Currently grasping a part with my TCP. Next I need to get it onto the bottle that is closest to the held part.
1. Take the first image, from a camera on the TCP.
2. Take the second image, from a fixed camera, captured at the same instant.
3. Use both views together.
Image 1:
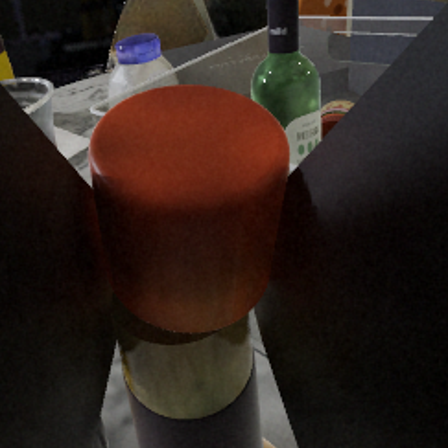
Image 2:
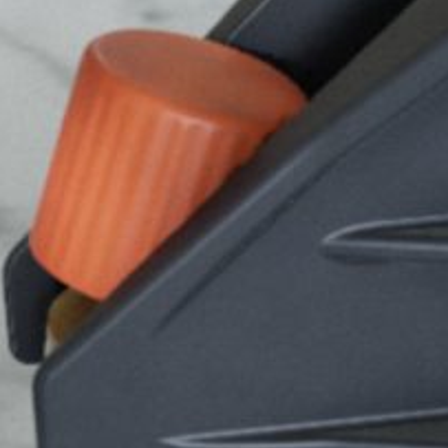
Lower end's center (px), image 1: (186, 251)
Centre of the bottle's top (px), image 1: (175, 282)
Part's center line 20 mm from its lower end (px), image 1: (187, 145)
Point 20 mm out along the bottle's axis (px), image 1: (156, 166)
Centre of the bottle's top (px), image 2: (149, 322)
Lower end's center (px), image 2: (143, 269)
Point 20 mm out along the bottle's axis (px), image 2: (161, 151)
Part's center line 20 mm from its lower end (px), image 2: (194, 89)
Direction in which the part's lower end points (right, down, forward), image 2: [-0.29, 0.90, 0.34]
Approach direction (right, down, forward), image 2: [-0.12, 0.86, 0.50]
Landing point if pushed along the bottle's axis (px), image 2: (140, 311)
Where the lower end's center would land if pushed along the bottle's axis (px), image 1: (190, 278)
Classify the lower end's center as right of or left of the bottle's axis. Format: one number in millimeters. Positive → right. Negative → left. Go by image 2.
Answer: -1
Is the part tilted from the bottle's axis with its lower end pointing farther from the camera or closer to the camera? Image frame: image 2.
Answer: Closer
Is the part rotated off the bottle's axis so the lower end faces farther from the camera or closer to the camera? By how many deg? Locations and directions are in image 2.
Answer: Closer, 9°
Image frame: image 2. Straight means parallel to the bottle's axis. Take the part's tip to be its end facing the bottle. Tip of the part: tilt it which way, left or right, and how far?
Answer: 11° to the right
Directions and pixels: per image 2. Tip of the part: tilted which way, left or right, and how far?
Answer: 11° to the left
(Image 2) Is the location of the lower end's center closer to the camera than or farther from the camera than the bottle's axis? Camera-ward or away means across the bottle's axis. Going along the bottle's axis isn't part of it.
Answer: Farther
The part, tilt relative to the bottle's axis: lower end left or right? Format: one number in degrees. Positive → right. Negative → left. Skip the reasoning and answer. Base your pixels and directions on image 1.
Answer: -5
